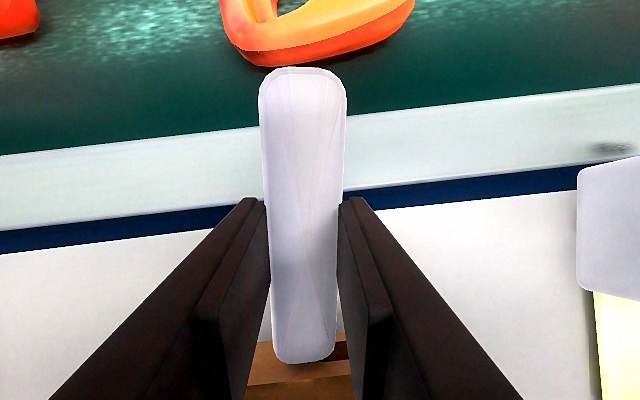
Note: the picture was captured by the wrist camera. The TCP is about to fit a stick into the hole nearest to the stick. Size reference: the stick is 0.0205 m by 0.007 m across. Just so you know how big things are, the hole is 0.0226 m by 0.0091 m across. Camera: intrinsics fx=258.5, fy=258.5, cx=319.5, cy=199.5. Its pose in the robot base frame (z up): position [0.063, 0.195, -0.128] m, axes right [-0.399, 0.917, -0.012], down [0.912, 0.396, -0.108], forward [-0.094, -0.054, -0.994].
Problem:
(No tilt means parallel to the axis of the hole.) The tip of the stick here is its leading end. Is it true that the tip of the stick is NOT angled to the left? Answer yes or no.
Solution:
no
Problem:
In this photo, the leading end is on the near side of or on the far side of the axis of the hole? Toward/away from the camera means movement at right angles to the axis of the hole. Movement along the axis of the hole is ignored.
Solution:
Near side
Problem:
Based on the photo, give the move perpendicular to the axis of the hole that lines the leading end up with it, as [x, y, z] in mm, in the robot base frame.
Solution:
[-8.0, 12.6, -2.2]
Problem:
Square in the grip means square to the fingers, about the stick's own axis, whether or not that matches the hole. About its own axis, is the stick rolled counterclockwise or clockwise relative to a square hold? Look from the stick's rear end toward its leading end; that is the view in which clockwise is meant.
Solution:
Counterclockwise
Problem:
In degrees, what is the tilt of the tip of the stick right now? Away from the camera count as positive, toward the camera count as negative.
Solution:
+12°
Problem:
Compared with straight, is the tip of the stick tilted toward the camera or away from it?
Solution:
The tip is tilted 12° away from the camera.
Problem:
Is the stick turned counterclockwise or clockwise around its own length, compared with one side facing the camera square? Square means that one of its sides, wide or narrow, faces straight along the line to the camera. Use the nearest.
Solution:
Counterclockwise
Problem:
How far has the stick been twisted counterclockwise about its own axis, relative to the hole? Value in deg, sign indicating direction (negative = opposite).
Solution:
+8
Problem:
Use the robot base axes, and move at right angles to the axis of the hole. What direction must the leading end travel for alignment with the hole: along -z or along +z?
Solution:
-z
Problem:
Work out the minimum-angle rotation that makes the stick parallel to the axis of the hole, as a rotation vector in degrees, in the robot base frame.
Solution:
[7, -9, 7]
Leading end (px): (304, 356)
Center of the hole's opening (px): (348, 349)
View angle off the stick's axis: 39°
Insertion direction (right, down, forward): [0.11, 0.98, 0.15]
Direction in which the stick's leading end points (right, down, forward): [-0.01, 0.94, 0.34]
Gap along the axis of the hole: 1 mm
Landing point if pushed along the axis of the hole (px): (305, 359)
